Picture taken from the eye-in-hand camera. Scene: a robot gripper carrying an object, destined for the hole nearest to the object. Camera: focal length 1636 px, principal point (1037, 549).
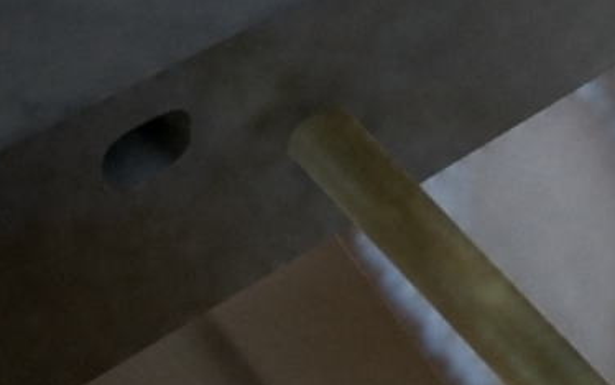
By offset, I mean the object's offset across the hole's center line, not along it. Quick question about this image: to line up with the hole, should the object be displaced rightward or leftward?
It should be displaced leftward.
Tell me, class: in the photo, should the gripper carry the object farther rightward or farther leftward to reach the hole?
It should carry it farther leftward.
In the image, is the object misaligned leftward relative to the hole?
No
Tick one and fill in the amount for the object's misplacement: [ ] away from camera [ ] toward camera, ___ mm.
Away from camera, 7.7 mm
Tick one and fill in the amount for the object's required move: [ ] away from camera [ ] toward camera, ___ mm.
Toward camera, 7.7 mm
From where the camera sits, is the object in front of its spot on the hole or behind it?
behind
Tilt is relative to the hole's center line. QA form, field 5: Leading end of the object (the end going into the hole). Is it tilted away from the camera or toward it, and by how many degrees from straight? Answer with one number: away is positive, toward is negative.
-5°
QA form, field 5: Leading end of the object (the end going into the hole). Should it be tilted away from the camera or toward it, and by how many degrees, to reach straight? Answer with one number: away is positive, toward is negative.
5°
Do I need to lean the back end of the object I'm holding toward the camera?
Yes.
